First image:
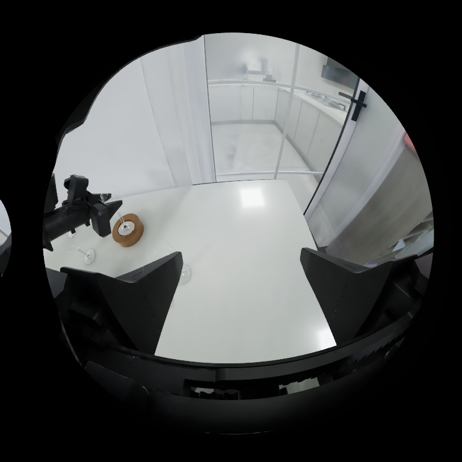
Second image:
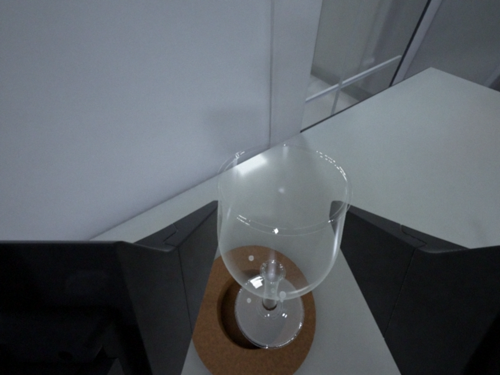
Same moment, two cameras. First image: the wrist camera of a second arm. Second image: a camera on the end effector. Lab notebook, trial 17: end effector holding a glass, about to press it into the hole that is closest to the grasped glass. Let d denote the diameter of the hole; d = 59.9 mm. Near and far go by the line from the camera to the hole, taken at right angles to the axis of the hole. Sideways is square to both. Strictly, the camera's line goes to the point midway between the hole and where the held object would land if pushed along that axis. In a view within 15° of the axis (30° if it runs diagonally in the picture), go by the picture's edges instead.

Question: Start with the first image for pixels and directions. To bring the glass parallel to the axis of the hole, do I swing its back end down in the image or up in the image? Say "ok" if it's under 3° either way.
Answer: down
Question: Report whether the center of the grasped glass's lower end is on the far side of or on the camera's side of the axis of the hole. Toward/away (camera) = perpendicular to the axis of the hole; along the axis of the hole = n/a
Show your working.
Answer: Bottom at (126, 228), hole at (125, 227)
Gap along the axis ≈ 5.1 mm
Pushed straight in, it lands at (127, 229)
Its miss has a component of 3.1 px towards the camera
Scale that way ≈ 0.21 px/mm
Offset = 3.1 / 0.21 = 14.8 mm
So: camera's side
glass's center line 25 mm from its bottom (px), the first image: (123, 223)
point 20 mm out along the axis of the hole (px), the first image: (121, 223)
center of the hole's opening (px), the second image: (251, 305)
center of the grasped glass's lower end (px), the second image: (269, 307)
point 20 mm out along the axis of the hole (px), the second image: (250, 302)
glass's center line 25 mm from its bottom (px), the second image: (270, 295)
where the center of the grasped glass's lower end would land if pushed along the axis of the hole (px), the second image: (269, 308)
